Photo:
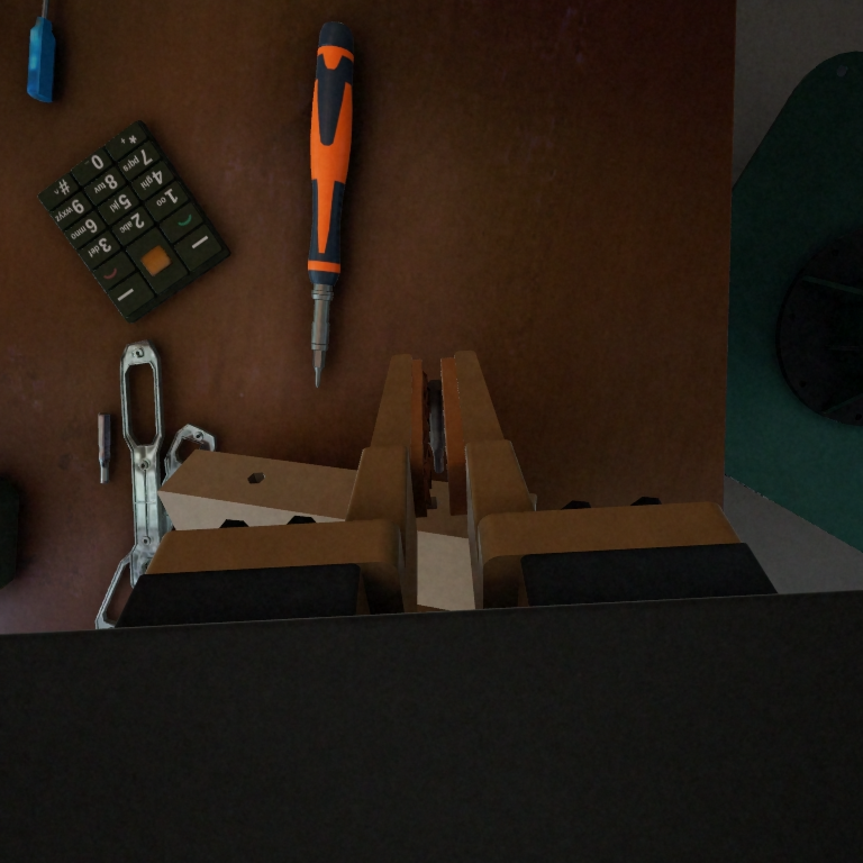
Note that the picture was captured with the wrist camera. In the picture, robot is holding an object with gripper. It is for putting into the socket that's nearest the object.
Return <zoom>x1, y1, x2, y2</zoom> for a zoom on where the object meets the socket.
<zoom>260, 300, 520, 560</zoom>
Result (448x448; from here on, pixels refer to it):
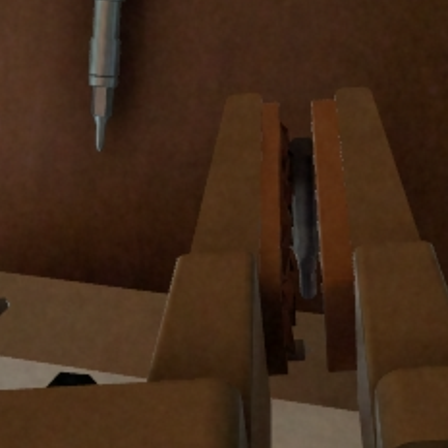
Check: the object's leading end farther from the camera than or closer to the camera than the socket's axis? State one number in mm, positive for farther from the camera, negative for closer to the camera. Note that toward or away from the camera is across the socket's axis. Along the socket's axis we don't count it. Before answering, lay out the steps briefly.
Leading end at [308, 295], socket at [295, 350]
Gap along the axis ≈ 21.1 mm
Pushed straight in, it lands at [315, 394]
Its miss has a component of 45.8 px closer to the camera
Scale that way ≈ 4.55 px/mm
Offset = 45.8 / 4.55 = 10.1 mm
=> -10.1
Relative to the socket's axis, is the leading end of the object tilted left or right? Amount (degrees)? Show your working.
Leading end at [308, 295]
20 mm back along its center line: [304, 193]
If it were straight, that would be at [300, 181]
The difference has a component of 2.3 px right
At about 7.67 px/mm, that's 2.3 / 7.67 = 0.3 mm
Its back end leans asin(0.3 / 20) = 1° that way, so its leading end points left
=> 1 degree left
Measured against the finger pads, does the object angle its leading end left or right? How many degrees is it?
1 degree left
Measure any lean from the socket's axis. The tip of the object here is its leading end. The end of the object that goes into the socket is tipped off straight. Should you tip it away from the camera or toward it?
toward
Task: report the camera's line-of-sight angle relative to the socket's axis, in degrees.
45
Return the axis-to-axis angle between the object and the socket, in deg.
7
